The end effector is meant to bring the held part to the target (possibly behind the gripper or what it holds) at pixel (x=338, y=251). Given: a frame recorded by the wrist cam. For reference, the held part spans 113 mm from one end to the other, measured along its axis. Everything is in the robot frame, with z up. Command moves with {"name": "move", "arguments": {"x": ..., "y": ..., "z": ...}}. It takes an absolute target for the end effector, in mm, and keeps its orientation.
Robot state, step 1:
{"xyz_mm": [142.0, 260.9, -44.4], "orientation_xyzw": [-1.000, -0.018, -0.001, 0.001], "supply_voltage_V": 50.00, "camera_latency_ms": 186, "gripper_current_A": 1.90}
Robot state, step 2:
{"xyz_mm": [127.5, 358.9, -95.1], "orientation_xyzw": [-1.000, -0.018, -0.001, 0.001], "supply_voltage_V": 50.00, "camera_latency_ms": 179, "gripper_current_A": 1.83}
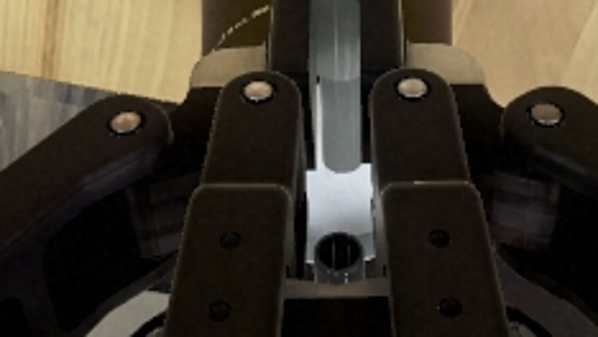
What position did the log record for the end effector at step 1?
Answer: [142.0, 260.9, -44.4]
